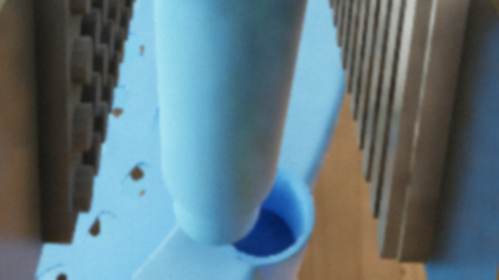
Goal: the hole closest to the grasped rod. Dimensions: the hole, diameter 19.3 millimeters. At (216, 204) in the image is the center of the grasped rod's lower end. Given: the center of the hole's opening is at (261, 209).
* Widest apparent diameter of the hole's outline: 94 px
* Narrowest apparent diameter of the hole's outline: 90 px
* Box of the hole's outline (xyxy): [214, 164, 307, 257]
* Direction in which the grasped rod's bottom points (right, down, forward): [-0.03, 0.65, 0.76]
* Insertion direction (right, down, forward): [-0.01, 0.61, 0.79]
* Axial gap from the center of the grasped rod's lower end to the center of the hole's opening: 9 mm
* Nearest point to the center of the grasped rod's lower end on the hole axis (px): (263, 193)
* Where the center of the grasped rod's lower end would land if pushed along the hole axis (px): (216, 220)
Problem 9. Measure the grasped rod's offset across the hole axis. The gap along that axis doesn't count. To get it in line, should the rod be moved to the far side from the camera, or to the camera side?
To the far side from the camera, 3 mm.
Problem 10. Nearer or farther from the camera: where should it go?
farther
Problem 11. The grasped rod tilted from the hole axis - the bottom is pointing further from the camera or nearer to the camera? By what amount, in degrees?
Nearer, 3°
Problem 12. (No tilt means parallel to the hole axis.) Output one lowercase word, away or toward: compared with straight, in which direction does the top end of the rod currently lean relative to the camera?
away
